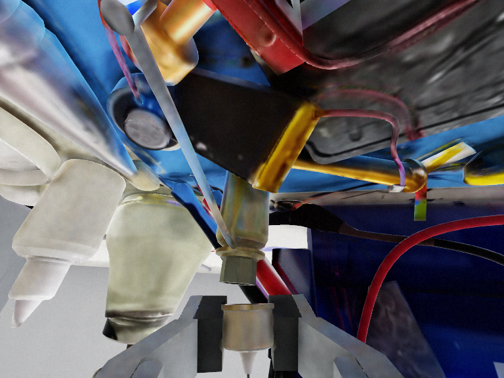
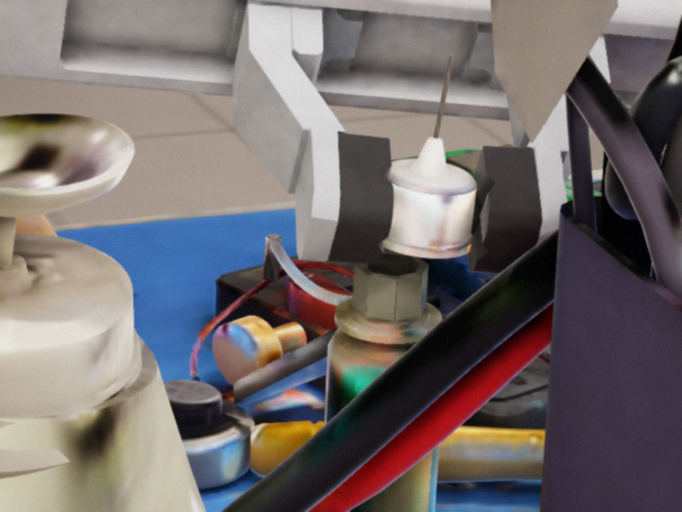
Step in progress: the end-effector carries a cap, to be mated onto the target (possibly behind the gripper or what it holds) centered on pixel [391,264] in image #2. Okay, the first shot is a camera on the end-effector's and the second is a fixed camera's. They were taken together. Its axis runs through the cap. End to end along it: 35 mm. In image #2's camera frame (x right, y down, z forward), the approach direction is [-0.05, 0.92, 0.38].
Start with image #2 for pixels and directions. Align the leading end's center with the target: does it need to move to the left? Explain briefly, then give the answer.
Leading end at (419, 238), target at (391, 264)
Gap along the axis ≈ 6.4 mm
Pushed straight on, it lands at (417, 270)
Its miss has a component of 26.4 px to the right
Scale that way ≈ 5.43 px/mm
Offset = 26.4 / 5.43 = 4.9 mm
=> yes
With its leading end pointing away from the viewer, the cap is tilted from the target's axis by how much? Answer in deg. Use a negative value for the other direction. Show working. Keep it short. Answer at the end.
If it were straight, the cap would be seen about 68° from end-on
It's seen about 70° from end-on
Its rear end leans 70 - 68 = 2° away from the viewer, so its leading end points toward the viewer
=> -2
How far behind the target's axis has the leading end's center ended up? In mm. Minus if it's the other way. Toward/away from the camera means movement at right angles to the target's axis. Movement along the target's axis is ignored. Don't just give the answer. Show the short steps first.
Image #2: leading end at (419, 238), target at (391, 264)
Image #1: leading end at (247, 304), target at (237, 283)
Let g be the gap along the axis, d the offset away from image #2's camera, and s the offset to the right in image #2
s ≈ 4.9 mm
In image #2 it looks 5.1 mm out along the axis: 0.92 g + 0.38 d = 5.1
In image #1 it looks 6.5 mm out along the axis: 1.0 g - 0.05 d + 0.01 s = 6.5
Solving: g = 6.4 mm, d = -2.0 mm
=> -2.0
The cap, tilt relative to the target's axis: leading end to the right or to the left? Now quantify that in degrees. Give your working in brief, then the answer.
Leading end at (419, 238)
30 mm back along its center line: (444, 81)
If it were straight, that would be at (429, 81)
The difference has a component of 15.0 px to the right
At about 5.62 px/mm, that's 15.0 / 5.62 = 2.7 mm
Its rear end leans asin(2.7 / 30) = 5° that way, so its leading end points to the left
=> 5° left
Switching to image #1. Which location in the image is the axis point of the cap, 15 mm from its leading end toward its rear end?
(247, 356)
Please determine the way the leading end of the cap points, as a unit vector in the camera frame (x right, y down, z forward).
[-0.02, -0.87, 0.50]
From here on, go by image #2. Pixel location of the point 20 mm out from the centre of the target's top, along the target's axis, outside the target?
(397, 162)
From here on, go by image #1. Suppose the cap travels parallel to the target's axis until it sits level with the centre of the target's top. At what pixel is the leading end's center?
(249, 285)
